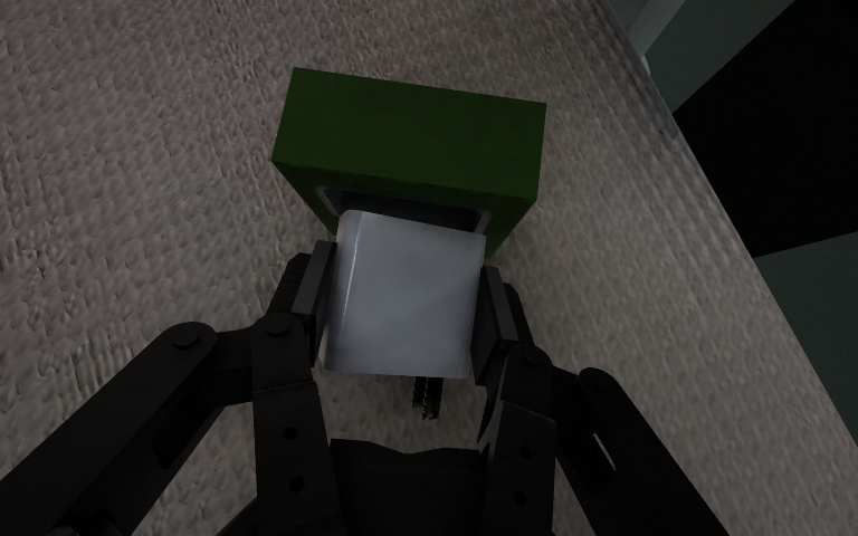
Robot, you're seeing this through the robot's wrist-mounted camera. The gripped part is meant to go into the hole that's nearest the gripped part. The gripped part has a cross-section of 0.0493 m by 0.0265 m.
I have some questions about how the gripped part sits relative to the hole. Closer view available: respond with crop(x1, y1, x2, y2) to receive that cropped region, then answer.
crop(180, 50, 580, 450)
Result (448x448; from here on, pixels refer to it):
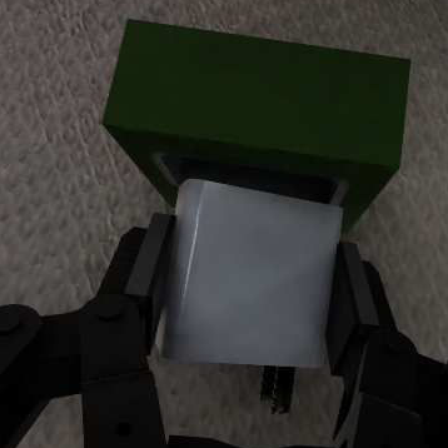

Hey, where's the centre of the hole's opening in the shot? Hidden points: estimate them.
(251, 184)

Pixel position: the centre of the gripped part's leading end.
(260, 198)

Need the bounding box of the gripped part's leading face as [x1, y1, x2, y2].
[177, 177, 348, 213]

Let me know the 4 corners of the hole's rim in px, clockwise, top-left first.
(157, 153), (340, 180), (327, 209), (179, 187)

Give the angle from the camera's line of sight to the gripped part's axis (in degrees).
82°

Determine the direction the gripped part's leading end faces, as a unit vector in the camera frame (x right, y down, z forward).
[0.14, -0.99, 0.05]

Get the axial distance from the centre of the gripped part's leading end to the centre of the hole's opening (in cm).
0.42 cm

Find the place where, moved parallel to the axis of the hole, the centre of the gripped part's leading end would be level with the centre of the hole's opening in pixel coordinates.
(262, 185)

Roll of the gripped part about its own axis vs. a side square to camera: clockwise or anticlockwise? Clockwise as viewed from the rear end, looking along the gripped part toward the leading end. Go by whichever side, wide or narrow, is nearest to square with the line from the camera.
clockwise

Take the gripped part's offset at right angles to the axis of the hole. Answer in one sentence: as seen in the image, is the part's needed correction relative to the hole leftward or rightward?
Its needed correction is leftward.

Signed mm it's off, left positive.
-3.6 mm

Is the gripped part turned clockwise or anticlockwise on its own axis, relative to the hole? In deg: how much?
clockwise, 20°

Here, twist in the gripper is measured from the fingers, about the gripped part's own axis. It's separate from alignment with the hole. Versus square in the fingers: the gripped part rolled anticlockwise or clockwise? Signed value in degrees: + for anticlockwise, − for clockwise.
-11

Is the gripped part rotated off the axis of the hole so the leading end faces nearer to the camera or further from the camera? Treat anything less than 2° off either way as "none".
nearer

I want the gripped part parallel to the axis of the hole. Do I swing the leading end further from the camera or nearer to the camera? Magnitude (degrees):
further, 8°

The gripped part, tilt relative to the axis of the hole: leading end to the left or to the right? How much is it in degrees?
left, 1°
